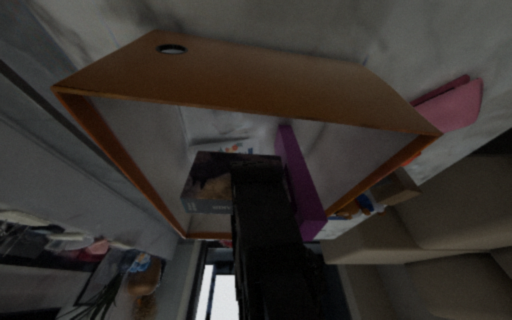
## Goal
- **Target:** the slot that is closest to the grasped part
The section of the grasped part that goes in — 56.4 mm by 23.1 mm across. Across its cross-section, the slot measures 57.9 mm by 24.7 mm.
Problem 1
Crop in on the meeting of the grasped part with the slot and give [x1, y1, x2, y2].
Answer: [180, 100, 340, 260]
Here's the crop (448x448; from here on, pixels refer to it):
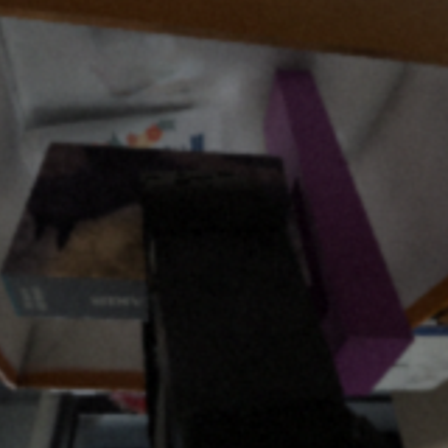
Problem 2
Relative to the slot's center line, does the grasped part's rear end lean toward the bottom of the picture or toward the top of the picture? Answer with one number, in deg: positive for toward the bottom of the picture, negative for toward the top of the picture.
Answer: 0.9
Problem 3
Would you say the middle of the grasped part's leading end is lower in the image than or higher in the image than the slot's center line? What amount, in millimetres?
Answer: Higher, 7.2 mm
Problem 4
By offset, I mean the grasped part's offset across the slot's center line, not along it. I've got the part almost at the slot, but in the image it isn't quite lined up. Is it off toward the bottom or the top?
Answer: top
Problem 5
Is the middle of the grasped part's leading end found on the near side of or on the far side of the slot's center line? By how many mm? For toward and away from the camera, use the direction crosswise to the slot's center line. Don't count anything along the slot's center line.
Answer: Unclear from this view: somewhere between 8.0 mm to the near side and 6.0 mm to the far side. A closer look or another angle would help.
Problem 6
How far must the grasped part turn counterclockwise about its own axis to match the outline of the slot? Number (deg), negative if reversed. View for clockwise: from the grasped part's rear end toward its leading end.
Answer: 1.5
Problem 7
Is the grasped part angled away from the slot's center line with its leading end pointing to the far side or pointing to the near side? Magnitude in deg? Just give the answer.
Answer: Far side, 1.0°
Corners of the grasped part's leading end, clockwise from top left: [282, 155], [313, 284], [293, 324], [270, 196]
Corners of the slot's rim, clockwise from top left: [296, 174], [329, 308], [308, 348], [283, 216]
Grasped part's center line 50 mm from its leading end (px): [144, 226]
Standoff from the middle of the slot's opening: 6.4 mm
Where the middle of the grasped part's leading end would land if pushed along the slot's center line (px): [305, 233]
